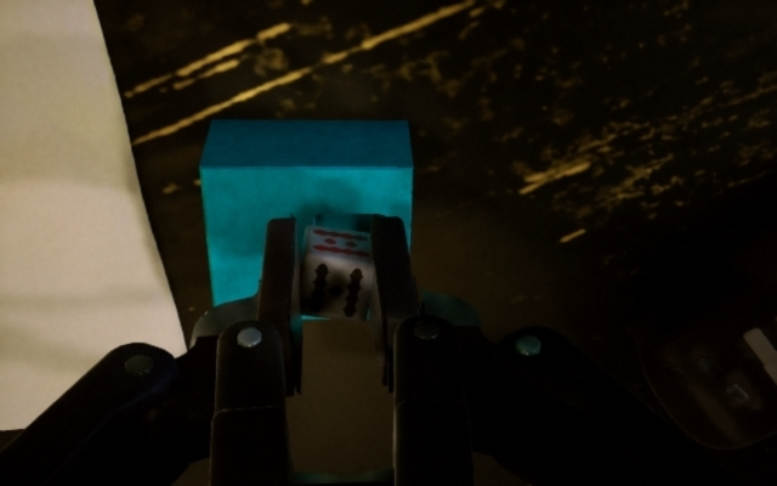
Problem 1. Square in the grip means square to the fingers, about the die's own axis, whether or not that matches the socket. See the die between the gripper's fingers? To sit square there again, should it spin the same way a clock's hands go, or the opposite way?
It should spin the opposite way to a clock's hands, by 11°.
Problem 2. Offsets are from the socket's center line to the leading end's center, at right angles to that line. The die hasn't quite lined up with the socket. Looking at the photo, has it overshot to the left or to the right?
It has overshot to the left.
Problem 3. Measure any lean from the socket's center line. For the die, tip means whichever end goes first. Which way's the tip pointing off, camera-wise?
Away from the camera.
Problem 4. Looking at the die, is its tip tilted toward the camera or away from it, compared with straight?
away
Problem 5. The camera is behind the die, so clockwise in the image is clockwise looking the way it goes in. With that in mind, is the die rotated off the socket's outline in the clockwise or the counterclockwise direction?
It's rotated off in the clockwise direction.
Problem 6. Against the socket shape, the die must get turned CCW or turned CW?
CCW
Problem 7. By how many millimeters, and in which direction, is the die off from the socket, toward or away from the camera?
2.2 mm toward the camera
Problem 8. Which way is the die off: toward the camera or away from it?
Toward the camera, 2.2 mm.
